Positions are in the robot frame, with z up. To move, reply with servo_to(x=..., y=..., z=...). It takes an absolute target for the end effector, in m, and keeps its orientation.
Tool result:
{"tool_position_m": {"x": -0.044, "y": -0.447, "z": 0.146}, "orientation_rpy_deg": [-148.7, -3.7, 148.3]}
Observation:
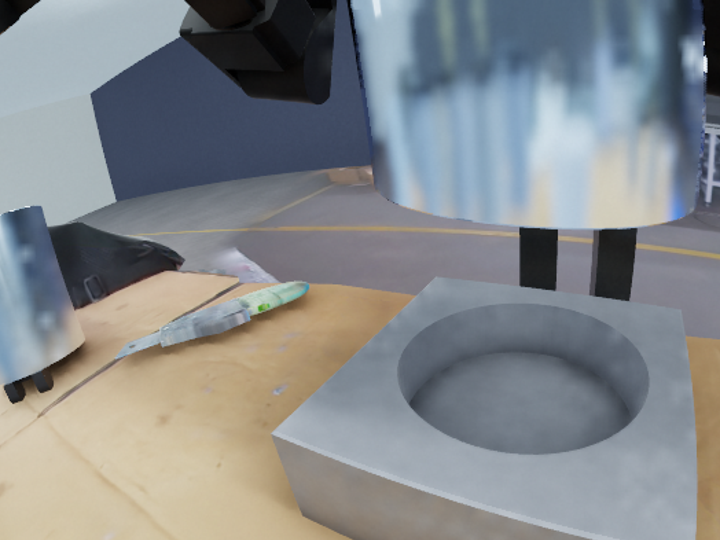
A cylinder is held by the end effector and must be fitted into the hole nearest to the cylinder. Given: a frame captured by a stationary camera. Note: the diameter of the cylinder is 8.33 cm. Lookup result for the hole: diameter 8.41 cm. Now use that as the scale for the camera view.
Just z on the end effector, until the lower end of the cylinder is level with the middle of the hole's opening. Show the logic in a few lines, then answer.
Now at {"x": -0.044, "y": -0.447, "z": 0.146}
Move by {"x": 0.000, "y": 0.000, "z": -0.061}
x: -0.044 + 0.000 = -0.044
y: -0.447 + 0.000 = -0.447
z: 0.146 - 0.061 = 0.085
Answer: servo_to(x=-0.044, y=-0.447, z=0.085)
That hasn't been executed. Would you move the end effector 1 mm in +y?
servo_to(x=-0.044, y=-0.446, z=0.146)
